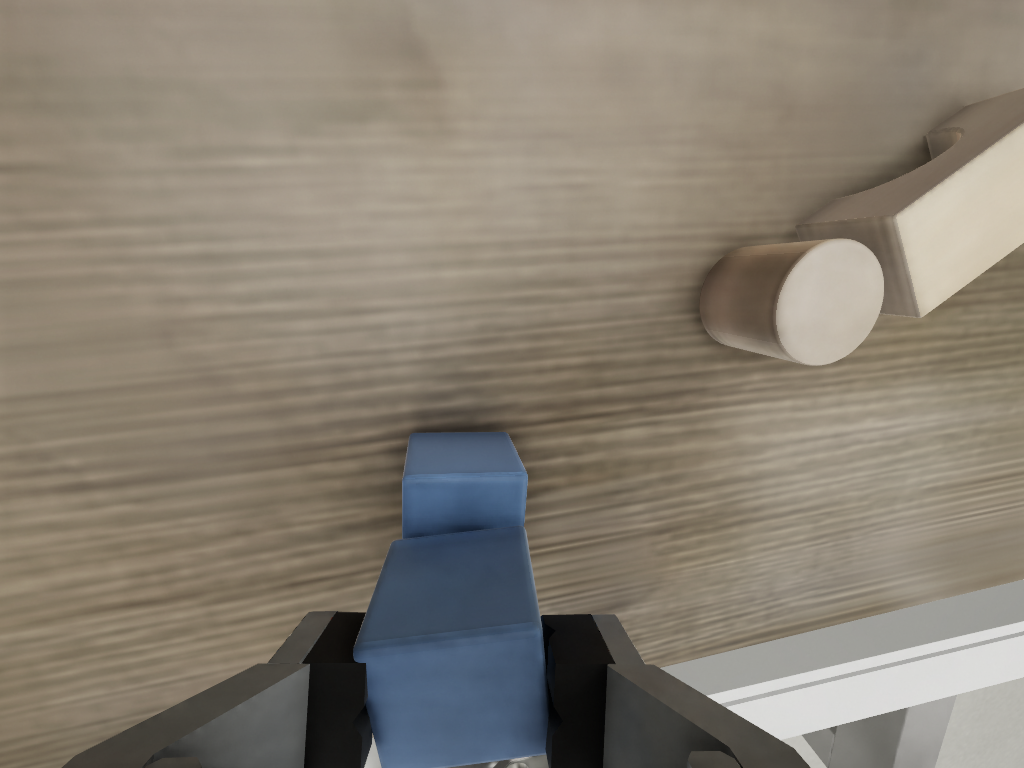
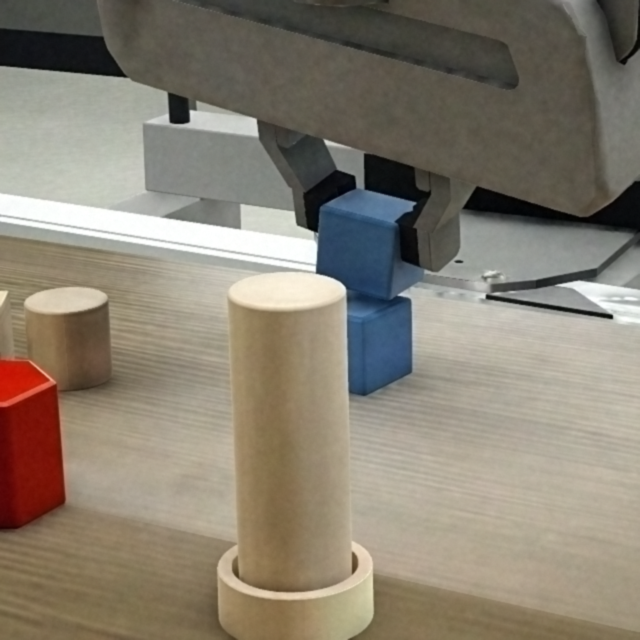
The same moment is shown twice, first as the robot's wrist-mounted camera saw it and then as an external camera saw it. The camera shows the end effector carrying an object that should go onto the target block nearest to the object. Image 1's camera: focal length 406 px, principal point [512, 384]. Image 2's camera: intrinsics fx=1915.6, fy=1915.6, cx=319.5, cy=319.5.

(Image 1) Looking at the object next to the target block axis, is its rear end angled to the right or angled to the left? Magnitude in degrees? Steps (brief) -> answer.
Leading end at [465, 582]
20 mm back along its center line: [459, 666]
If it were straight, that would be at [473, 663]
The difference has a component of 14.4 px to the left
At about 5.73 px/mm, that's 14.4 / 5.73 = 2.5 mm
Its rear end leans asin(2.5 / 20) = 7° that way, so its leading end points to the right
Answer: left, 7°

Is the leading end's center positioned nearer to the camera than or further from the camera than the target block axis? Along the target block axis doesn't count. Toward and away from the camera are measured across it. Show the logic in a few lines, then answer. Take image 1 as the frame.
Image 1: leading end at [465, 582], target block at [465, 534]
Image 2: leading end at [369, 280], target block at [354, 300]
Let g be the gap along the axis, d the offset away from image 1's camera, and s the offset to the right in image 1
s ≈ -0.9 mm
In image 1 it looks 10.3 mm out along the axis: 0.58 g + 0.82 d + 0.01 s = 10.3
In image 2 it looks 6.8 mm out along the axis: 0.95 g + 0.27 d + 0.15 s = 6.8
Solving: g = 4.7 mm, d = 9.3 mm
Answer: further

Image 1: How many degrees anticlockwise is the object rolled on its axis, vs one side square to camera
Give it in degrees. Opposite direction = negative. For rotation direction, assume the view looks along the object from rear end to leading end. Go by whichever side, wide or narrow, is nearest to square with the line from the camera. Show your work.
Across its leading end, its midline runs from [400, 590] to [530, 575]
Square to the camera, that would run from [399, 580] to [530, 585]
So it's rolled about 11° anticlockwise
Answer: 11

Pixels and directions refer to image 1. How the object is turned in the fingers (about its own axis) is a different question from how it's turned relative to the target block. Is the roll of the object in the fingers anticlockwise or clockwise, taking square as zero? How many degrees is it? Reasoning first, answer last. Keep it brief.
Across its leading end, its midline runs from [400, 590] to [530, 575]
Square in the fingers, that would run from [399, 581] to [530, 583]
So it's rolled about 9° anticlockwise
Answer: anticlockwise, 9°

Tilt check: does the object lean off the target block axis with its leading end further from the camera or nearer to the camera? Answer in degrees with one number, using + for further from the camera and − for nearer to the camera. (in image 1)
0

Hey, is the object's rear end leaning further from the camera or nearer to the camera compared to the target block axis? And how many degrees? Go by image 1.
0°

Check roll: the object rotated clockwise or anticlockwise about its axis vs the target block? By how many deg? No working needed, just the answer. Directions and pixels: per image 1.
anticlockwise, 9°

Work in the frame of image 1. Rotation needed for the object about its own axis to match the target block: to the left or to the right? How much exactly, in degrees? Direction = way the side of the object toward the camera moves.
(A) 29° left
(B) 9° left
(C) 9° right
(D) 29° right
C

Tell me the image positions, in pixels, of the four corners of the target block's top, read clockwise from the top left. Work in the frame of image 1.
[400, 478], [529, 473], [521, 583], [401, 593]

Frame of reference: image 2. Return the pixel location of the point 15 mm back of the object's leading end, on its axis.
[373, 240]

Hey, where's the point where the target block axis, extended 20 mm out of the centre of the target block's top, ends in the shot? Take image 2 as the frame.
[353, 244]

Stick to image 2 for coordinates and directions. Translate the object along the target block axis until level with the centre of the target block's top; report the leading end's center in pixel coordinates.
[369, 293]

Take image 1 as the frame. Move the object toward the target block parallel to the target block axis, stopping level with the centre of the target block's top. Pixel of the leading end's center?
[464, 568]

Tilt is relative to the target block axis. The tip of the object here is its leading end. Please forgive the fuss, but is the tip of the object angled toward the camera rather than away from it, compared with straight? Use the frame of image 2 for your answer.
No
